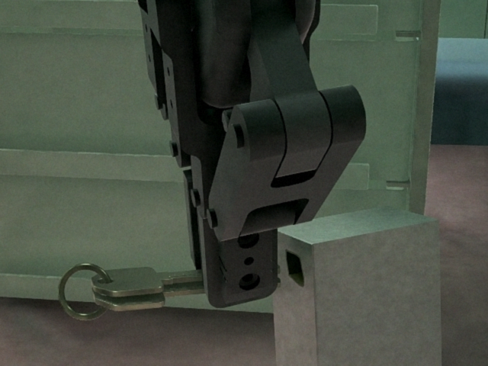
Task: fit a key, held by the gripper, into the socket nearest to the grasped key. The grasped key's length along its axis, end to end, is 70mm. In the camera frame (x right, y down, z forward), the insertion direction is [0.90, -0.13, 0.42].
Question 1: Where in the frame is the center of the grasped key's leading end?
(280, 275)
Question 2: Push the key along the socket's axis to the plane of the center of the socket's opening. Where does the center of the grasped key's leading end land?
(292, 272)
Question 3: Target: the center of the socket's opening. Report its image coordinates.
(294, 268)
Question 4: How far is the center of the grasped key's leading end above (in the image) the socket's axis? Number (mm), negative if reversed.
-1
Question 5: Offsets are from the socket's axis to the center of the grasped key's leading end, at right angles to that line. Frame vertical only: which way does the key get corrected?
Toward the top
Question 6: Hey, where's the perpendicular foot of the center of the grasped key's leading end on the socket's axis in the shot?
(282, 270)
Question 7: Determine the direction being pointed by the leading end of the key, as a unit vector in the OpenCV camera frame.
[0.95, -0.04, 0.31]
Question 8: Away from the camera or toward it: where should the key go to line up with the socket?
Toward it
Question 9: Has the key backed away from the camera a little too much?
Yes
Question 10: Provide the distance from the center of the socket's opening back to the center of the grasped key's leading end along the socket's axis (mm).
5
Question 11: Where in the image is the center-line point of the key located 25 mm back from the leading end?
(205, 281)
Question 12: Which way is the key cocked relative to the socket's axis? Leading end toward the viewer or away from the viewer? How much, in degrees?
6 deg toward
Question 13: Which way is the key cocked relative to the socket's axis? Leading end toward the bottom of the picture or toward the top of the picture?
down
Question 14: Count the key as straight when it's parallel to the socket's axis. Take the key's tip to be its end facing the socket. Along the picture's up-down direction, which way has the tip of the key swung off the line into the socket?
Downward
